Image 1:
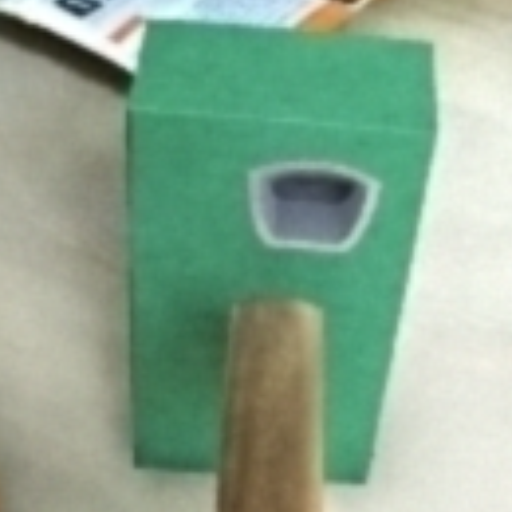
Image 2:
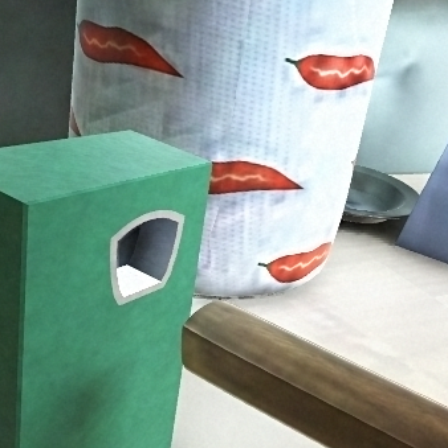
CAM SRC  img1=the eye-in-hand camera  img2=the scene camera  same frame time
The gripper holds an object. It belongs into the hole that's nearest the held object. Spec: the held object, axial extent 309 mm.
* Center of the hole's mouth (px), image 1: (311, 206)
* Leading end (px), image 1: (276, 321)
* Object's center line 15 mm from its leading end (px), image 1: (272, 393)
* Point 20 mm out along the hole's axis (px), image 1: (307, 291)
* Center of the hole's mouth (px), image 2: (146, 255)
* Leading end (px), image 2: (201, 331)
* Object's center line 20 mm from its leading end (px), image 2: (284, 375)
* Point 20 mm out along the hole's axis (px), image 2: (220, 291)
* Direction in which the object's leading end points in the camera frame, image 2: [-0.83, -0.36, 0.42]
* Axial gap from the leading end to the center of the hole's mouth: 20 mm
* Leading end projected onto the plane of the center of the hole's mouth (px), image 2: (128, 292)
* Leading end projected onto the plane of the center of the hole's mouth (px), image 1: (281, 236)
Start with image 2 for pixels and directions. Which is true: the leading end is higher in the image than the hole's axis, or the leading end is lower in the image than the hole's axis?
Lower
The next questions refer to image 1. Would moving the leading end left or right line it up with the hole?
Right
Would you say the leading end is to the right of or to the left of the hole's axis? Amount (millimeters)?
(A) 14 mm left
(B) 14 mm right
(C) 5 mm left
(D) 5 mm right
C
